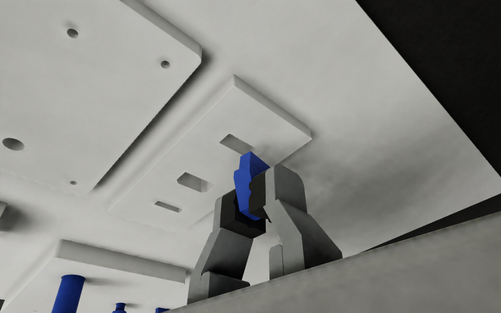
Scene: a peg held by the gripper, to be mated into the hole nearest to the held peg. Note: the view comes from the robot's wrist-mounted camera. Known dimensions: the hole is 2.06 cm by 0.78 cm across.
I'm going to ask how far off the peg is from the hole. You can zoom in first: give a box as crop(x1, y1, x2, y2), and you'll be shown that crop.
crop(190, 90, 330, 230)
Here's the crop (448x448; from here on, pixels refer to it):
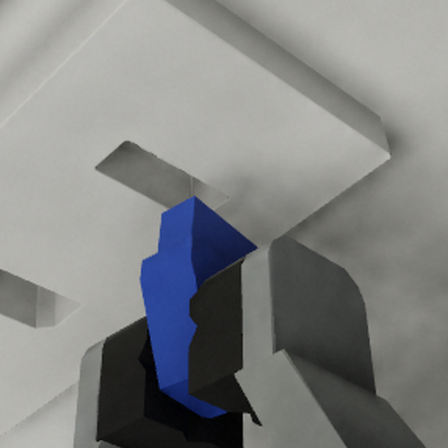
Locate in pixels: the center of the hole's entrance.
(163,183)
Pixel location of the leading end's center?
(218,237)
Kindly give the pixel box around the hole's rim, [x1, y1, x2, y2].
[93, 139, 230, 223]
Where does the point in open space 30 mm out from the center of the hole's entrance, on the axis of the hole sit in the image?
(177,352)
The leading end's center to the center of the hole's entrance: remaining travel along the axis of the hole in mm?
10.6 mm
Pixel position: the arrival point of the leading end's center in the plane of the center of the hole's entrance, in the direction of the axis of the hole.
(211,183)
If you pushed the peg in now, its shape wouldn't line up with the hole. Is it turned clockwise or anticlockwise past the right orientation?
It's turned clockwise past it.
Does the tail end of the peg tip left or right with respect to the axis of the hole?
left
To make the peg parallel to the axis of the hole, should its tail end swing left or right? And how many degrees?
right, 8°
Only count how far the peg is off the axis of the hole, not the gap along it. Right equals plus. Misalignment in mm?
7.3 mm
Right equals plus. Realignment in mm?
-7.3 mm
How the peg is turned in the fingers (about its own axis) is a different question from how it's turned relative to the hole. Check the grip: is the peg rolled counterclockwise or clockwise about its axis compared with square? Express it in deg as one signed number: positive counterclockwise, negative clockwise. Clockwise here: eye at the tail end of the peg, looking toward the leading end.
-6
